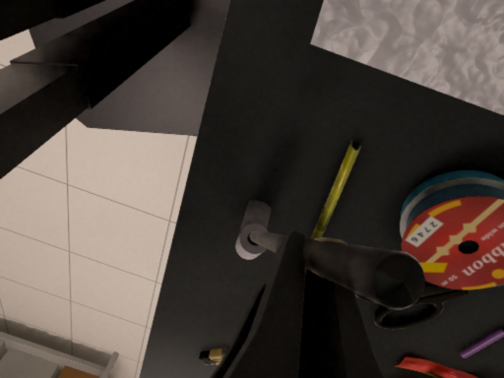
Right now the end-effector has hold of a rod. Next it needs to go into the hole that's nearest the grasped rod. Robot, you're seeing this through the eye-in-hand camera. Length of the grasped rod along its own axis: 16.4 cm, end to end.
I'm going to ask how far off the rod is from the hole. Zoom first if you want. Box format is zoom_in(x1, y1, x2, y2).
zoom_in(200, 170, 300, 270)
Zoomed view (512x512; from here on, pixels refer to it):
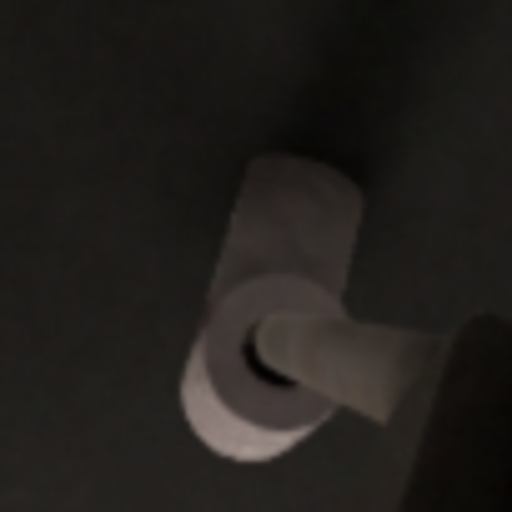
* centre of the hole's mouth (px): [280, 351]
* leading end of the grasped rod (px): [287, 343]
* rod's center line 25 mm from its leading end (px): [318, 352]
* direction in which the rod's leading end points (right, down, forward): [-0.11, 0.09, 0.99]
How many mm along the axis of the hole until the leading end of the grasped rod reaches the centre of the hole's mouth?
Unclear when looking along the axis: roughly 0 to 21 mm. A side view would settle it.
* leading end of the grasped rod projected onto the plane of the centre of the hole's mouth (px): [277, 355]
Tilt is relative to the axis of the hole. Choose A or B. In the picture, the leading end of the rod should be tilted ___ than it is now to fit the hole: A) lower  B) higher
A
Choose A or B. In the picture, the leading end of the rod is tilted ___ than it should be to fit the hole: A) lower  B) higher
B
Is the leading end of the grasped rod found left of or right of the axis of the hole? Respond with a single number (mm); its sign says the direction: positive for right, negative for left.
-0.4
